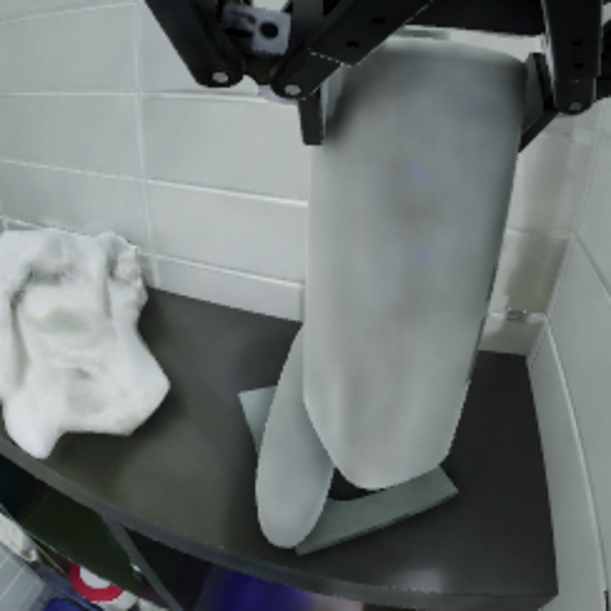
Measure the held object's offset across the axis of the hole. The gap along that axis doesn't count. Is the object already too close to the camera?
Yes

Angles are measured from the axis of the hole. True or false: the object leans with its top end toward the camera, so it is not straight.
False

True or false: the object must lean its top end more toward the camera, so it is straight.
True

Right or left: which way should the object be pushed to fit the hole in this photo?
It should be pushed to the left.

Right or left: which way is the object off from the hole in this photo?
It's off to the right.

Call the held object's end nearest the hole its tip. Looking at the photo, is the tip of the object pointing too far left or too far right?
It's pointing too far right.
